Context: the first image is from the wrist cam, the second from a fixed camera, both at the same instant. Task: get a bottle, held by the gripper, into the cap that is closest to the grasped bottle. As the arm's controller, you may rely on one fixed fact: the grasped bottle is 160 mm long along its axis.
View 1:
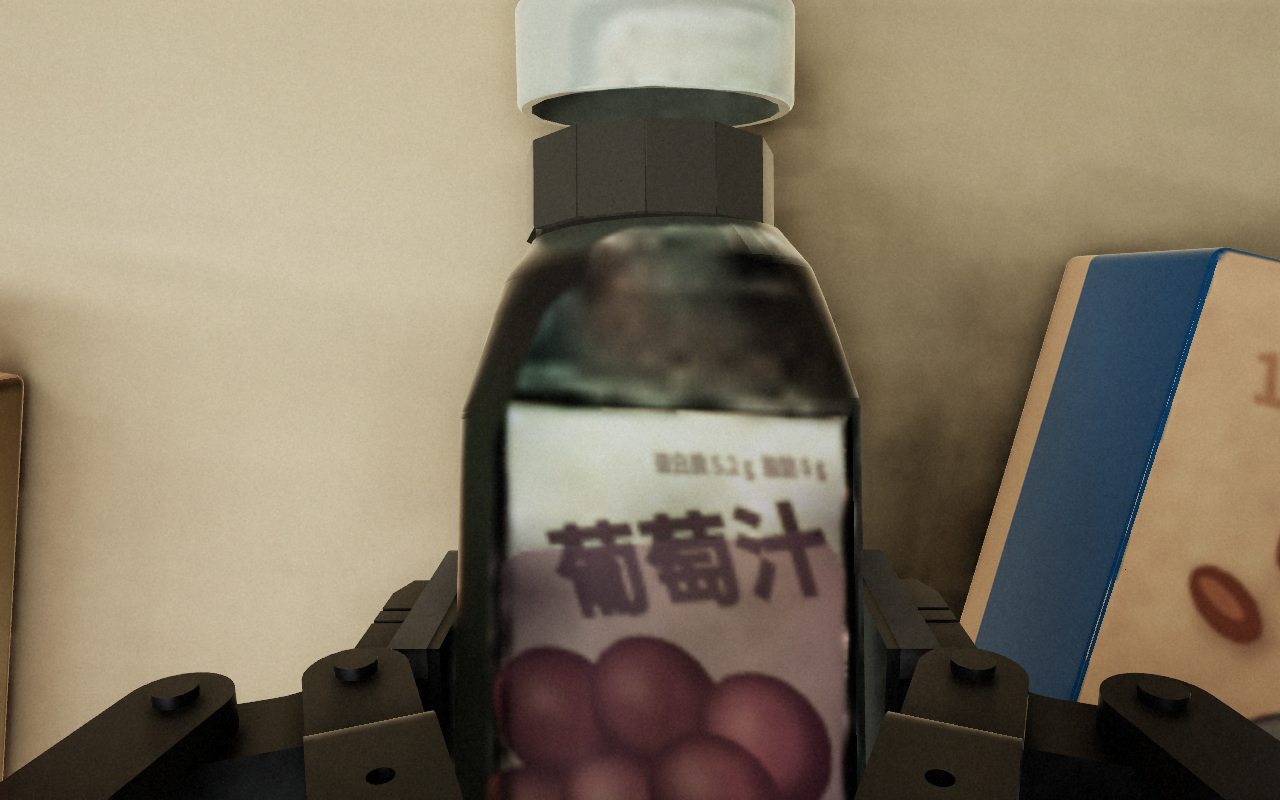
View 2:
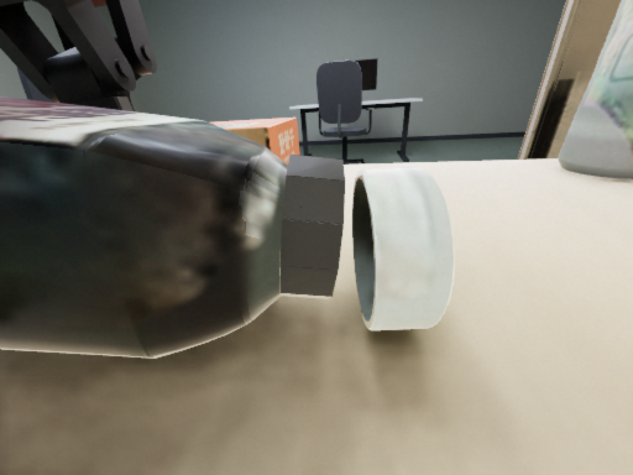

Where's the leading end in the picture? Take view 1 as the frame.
x=649, y=156
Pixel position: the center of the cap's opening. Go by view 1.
x=655, y=111
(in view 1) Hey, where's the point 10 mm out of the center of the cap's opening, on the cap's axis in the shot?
x=654, y=176
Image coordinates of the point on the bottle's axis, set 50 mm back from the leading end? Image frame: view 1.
x=653, y=487
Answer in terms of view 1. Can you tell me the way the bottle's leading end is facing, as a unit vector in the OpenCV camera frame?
[-0.01, -1.00, 0.03]
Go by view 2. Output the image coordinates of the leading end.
x=333, y=229
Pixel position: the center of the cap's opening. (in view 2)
x=361, y=248
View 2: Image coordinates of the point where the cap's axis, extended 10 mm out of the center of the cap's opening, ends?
x=325, y=250
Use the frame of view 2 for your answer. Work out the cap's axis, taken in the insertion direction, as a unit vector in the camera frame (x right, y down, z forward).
[1.00, -0.05, -0.04]
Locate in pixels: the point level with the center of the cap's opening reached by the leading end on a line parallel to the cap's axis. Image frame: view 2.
x=361, y=228
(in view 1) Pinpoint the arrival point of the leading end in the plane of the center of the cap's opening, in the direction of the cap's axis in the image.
x=649, y=104
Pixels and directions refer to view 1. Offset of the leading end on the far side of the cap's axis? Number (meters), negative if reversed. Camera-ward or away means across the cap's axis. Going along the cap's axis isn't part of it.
-0.0059
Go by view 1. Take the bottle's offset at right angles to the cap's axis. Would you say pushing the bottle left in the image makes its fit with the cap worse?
Yes
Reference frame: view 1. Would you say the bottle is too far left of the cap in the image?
Yes
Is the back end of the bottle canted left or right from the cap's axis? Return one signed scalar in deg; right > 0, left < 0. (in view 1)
1
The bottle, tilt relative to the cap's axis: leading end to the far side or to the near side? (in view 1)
far side
